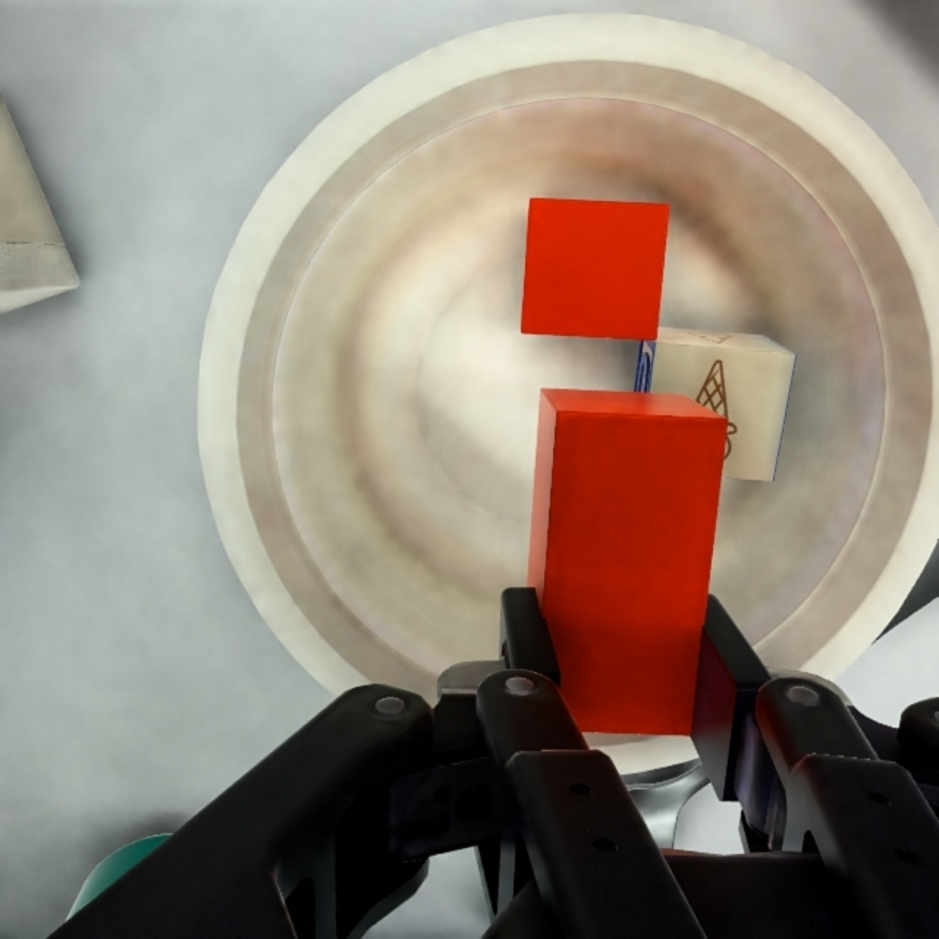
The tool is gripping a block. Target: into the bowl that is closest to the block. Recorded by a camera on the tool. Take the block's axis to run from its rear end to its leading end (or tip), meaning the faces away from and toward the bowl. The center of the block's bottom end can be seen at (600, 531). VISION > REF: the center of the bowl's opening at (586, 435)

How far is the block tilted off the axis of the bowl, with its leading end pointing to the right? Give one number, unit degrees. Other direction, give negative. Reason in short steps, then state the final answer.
Leading end at (600, 531)
20 mm back along its center line: (618, 564)
If it were straight, that would be at (618, 564)
The difference has a component of 0.0 px to the right
At about 5.44 px/mm, that's 0.0 / 5.44 = 0.0 mm
Its rear end leans asin(0.0 / 20) = 0° that way
=> 0

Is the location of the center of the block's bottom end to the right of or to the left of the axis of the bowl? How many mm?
Right, 3.5 mm

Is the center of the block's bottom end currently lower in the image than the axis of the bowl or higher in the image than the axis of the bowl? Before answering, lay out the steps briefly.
Leading end at (600, 531), bowl at (586, 435)
Gap along the axis ≈ 0.4 mm
Pushed straight in, it lands at (599, 531)
Its miss has a component of 96.1 px toward the bottom of the picture
Scale that way ≈ 4.77 px/mm
Offset = 96.1 / 4.77 = 20.1 mm
=> Lower

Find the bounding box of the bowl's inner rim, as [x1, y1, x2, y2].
[237, 63, 932, 746]

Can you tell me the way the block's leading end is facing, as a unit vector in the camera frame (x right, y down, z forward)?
[-0.02, -0.23, 0.97]
